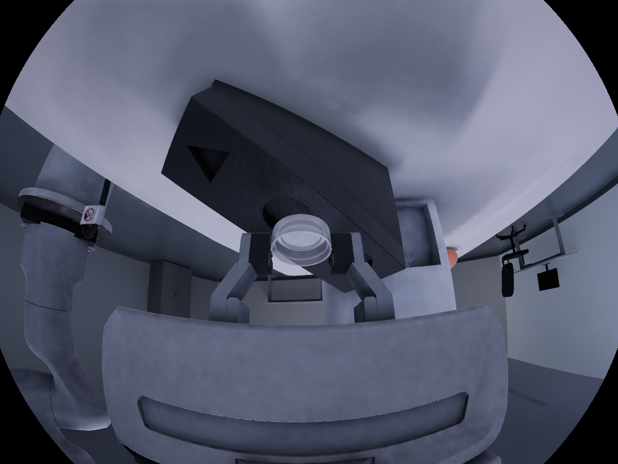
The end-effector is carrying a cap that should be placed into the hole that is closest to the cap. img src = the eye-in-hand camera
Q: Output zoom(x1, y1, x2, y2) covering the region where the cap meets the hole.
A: zoom(250, 140, 400, 290)
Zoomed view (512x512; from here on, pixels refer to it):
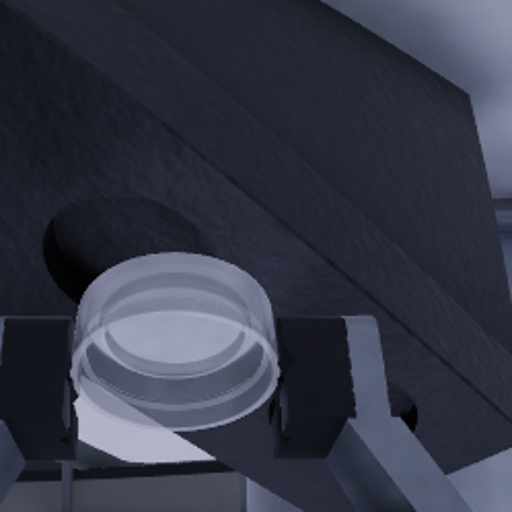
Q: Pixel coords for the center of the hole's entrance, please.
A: (128, 264)
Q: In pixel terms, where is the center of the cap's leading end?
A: (174, 317)
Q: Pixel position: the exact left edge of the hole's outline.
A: (42, 241)
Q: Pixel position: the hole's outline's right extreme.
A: (214, 288)
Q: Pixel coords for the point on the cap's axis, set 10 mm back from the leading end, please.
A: (175, 367)
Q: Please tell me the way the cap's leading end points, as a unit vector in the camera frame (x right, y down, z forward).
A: [-0.02, -0.77, 0.63]
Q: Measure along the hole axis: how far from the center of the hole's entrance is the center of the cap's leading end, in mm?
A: 15.7 mm
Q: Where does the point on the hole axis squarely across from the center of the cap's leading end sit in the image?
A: (108, 328)
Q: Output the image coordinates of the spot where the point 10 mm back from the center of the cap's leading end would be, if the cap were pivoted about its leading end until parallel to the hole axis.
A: (163, 364)
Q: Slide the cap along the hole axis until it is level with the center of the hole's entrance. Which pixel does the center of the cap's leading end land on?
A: (190, 252)
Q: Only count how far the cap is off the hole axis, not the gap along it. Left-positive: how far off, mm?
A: -10.0 mm
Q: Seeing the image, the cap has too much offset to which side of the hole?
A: The right
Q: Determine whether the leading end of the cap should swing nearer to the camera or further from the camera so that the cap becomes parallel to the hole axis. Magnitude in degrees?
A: further, 2°
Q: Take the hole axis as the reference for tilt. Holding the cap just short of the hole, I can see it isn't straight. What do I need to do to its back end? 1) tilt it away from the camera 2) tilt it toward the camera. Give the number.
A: 2
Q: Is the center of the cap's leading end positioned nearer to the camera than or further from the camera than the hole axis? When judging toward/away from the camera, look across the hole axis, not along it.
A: nearer
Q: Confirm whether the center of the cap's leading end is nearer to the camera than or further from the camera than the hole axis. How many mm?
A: nearer, 7.1 mm
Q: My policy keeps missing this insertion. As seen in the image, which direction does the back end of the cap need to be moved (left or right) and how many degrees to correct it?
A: Left, 10 degrees
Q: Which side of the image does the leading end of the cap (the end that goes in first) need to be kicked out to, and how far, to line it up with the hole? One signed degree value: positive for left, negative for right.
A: -10°
